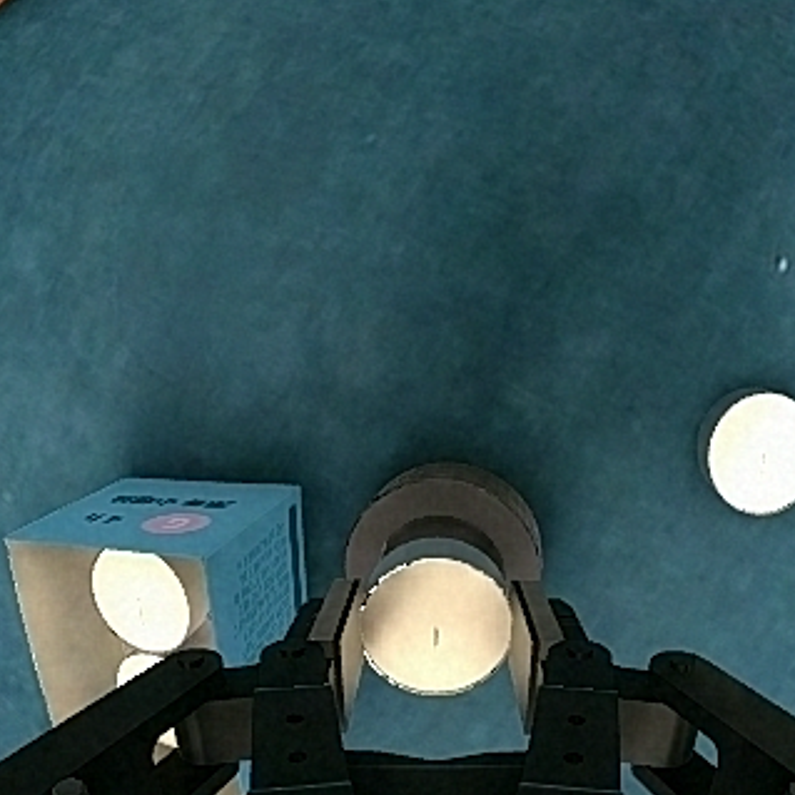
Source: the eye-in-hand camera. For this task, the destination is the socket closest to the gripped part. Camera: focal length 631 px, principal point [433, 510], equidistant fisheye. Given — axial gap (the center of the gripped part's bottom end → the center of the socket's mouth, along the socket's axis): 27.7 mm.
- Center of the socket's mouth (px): [440, 576]
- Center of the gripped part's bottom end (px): [436, 604]
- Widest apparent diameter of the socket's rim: 129 px
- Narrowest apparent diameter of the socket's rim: 116 px
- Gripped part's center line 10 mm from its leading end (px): [436, 621]
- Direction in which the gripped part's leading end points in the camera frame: [0.00, -0.30, 0.95]
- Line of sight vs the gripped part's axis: 25.9°
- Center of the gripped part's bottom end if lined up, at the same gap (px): [426, 617]
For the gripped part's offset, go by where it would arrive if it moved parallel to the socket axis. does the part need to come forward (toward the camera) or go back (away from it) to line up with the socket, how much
back, 4.8 mm
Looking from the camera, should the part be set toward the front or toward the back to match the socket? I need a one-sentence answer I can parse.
It should be set toward the back.
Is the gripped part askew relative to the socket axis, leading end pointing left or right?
Left
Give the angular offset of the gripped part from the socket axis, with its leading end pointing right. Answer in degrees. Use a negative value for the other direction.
-7.8
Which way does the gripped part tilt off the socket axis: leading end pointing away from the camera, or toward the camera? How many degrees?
2.6° away
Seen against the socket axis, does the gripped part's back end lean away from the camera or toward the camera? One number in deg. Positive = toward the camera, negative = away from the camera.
+2.6
